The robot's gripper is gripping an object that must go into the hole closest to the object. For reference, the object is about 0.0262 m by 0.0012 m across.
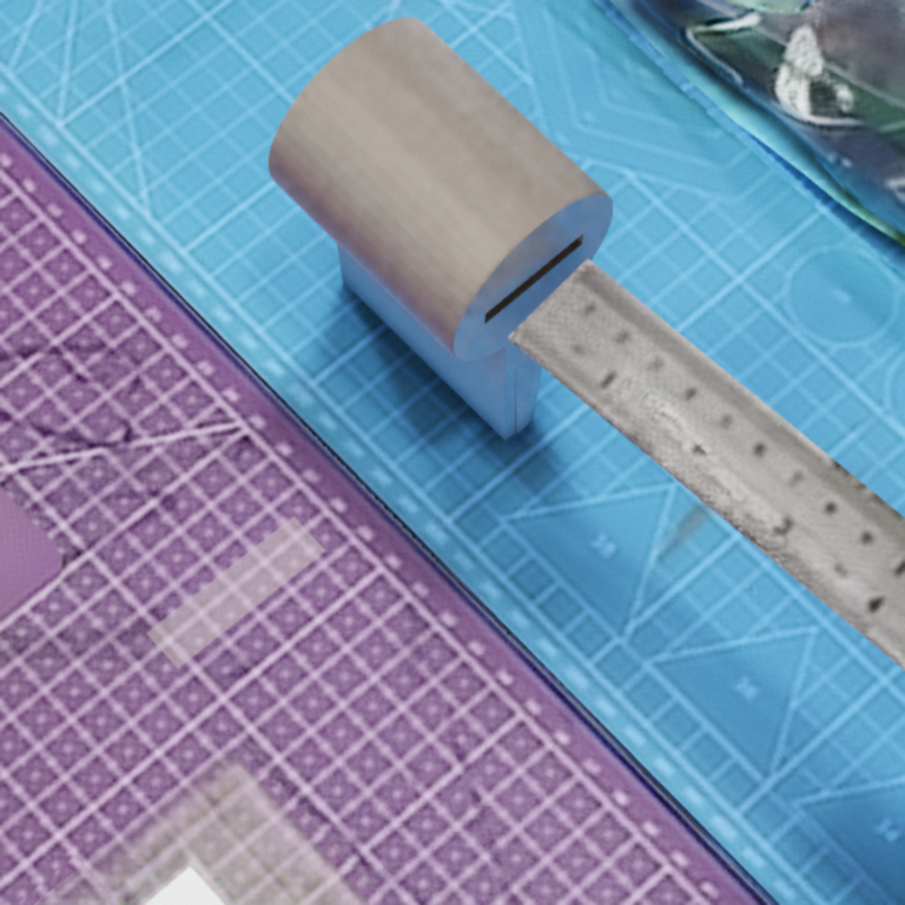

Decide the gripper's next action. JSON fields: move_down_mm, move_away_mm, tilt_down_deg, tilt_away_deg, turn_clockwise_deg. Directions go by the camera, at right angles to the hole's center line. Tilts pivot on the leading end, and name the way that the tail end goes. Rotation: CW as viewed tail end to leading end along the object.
{"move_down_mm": -0.9, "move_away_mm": 0.4, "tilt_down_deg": 4, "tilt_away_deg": -2, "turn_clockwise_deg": 1}

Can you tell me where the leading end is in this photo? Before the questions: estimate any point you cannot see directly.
(548, 298)

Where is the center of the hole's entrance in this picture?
(534, 278)

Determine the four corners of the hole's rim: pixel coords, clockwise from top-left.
(485, 314), (583, 233), (582, 243), (484, 324)

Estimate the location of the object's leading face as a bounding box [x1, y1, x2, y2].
[508, 258, 587, 338]

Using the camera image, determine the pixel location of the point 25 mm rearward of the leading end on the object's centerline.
(632, 368)

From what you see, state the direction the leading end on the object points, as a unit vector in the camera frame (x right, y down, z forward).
[-0.73, -0.63, 0.26]

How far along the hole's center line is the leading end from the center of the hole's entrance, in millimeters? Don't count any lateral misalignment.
6 mm

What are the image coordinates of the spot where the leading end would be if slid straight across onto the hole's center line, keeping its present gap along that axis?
(551, 295)

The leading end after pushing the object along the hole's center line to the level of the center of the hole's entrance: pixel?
(530, 281)
